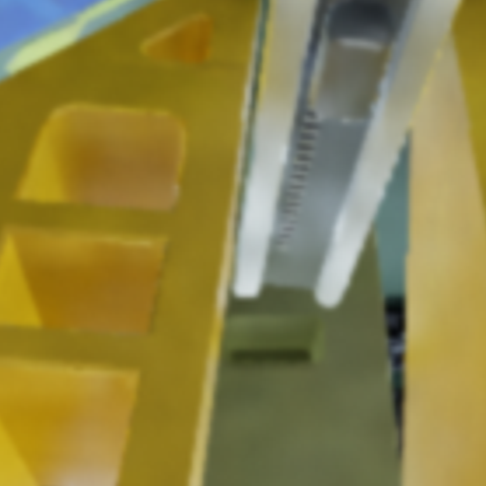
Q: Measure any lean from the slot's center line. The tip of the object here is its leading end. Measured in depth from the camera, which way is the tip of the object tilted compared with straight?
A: Away from the camera
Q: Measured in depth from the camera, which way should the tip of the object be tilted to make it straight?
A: Toward the camera
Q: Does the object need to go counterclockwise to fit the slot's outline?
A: Yes
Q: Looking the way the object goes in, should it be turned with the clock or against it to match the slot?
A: Against it
